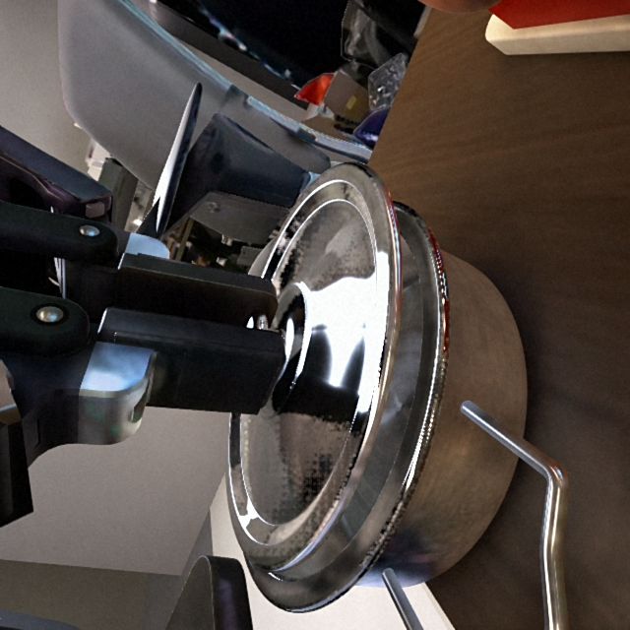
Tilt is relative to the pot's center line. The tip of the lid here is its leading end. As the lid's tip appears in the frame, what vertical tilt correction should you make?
Tip tilted down
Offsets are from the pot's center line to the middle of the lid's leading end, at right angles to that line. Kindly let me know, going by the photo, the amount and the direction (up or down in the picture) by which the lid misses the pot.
Up, 6 mm
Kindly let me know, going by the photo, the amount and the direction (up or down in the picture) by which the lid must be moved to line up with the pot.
Down, 6 mm
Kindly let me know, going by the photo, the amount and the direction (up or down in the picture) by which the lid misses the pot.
Up, 6 mm
